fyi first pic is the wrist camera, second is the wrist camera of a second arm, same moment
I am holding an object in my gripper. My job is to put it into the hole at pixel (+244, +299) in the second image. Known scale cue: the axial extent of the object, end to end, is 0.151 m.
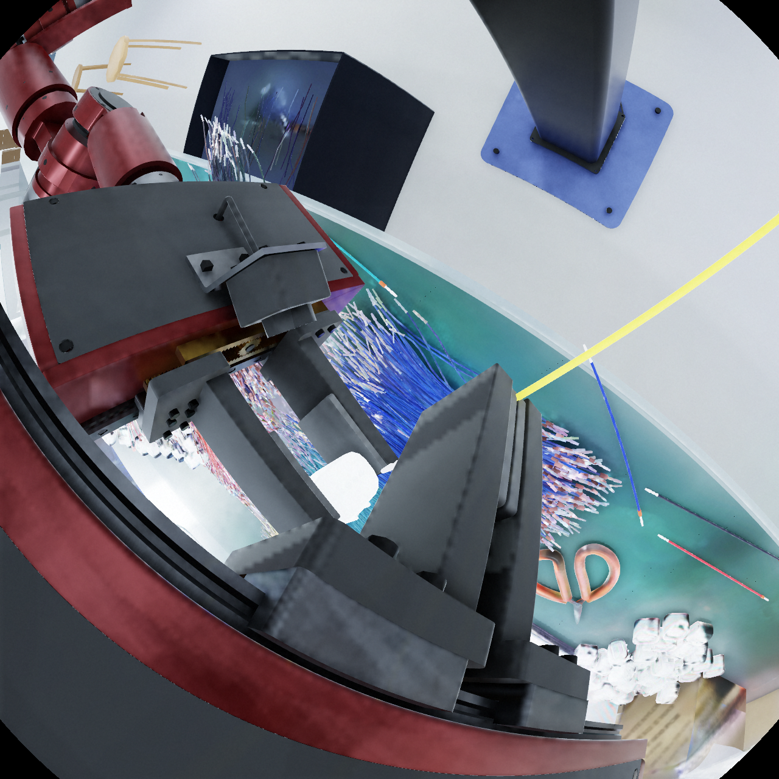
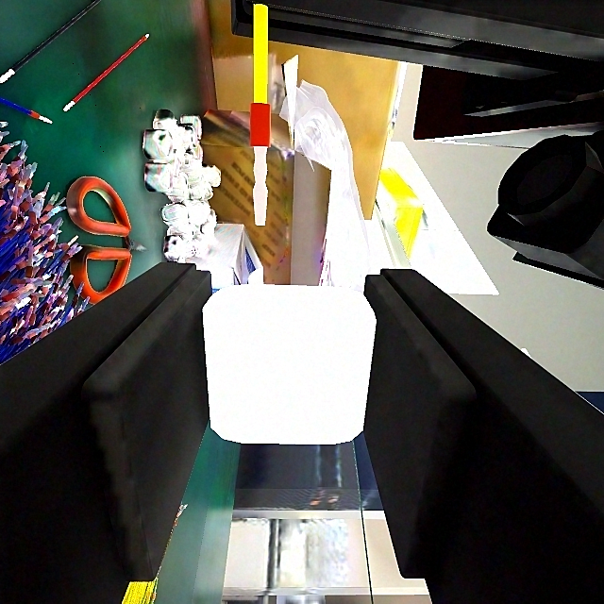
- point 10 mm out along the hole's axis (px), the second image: (242, 242)
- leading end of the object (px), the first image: (382, 471)
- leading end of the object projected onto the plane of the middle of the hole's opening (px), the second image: (260, 296)

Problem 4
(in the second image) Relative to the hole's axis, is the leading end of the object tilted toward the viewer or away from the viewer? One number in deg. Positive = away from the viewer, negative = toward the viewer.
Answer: 1
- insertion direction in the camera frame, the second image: [-0.04, 0.93, 0.35]
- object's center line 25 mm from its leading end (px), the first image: (432, 444)

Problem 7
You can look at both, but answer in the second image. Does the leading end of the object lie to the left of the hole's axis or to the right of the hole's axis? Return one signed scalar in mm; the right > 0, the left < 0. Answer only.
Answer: 2.9

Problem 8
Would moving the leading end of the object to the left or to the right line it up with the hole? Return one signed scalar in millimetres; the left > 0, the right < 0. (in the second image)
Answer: 2.9
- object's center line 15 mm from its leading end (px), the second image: (260, 124)
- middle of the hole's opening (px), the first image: (361, 473)
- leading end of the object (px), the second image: (260, 224)

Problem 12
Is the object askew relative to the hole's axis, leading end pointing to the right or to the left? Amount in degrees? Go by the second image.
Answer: left, 1°
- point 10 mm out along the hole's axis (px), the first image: (377, 465)
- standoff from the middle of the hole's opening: 12.7 mm

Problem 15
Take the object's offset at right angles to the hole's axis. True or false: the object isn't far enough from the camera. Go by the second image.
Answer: False

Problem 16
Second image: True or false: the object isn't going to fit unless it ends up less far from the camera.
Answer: True
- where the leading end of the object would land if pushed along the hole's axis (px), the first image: (361, 481)
